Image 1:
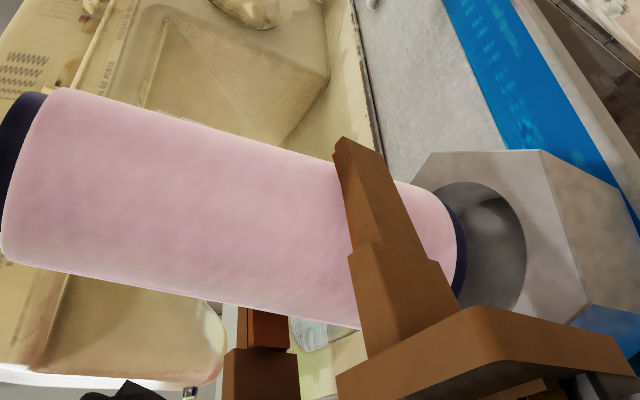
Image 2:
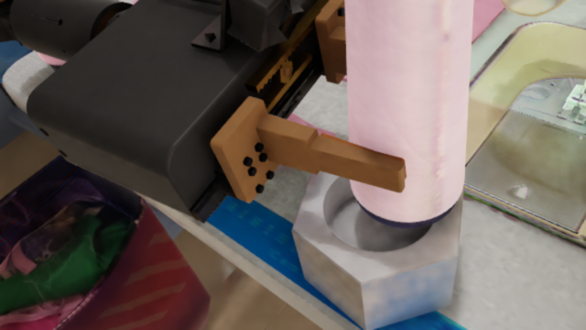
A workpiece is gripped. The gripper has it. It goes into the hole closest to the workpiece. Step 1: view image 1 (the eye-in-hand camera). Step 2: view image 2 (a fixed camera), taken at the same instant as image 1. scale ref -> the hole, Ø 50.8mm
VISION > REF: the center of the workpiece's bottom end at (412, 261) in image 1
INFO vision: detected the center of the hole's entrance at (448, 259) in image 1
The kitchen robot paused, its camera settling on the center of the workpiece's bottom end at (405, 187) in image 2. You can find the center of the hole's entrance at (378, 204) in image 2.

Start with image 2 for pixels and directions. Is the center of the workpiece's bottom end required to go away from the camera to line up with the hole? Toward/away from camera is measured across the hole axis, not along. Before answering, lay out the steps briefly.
Image 2: leading end at (405, 187), hole at (378, 204)
Image 1: leading end at (412, 261), hole at (448, 259)
Let g be the gap along the axis, d the offset away from image 2's camera, and s the offset to the right in image 2
s ≈ 12.1 mm
In image 2 it looks 7.3 mm out along the axis: 0.62 g + 0.78 d - 0.03 s = 7.3
In image 1 it looks 3.7 mm across the axis (down is positive): 0.92 d - 0.39 s = 3.7
Solving: g = 0.8 mm, d = 9.2 mm
=> No
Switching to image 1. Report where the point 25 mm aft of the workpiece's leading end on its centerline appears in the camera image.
(354, 248)
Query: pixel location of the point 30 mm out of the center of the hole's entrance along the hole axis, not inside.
(373, 241)
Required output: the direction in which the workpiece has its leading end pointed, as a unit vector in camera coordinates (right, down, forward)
[0.85, 0.25, 0.47]
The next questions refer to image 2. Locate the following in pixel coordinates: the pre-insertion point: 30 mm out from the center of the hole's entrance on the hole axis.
(376, 158)
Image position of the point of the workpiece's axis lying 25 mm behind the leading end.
(405, 149)
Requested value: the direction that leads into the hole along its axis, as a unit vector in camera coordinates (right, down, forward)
[0.16, 0.68, 0.72]
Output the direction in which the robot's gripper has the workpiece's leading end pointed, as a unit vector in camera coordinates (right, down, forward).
[0.16, 0.67, 0.72]
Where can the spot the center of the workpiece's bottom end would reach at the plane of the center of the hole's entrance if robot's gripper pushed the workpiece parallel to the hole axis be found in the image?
(405, 188)
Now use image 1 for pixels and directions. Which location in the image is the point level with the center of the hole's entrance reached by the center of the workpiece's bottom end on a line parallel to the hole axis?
(414, 262)
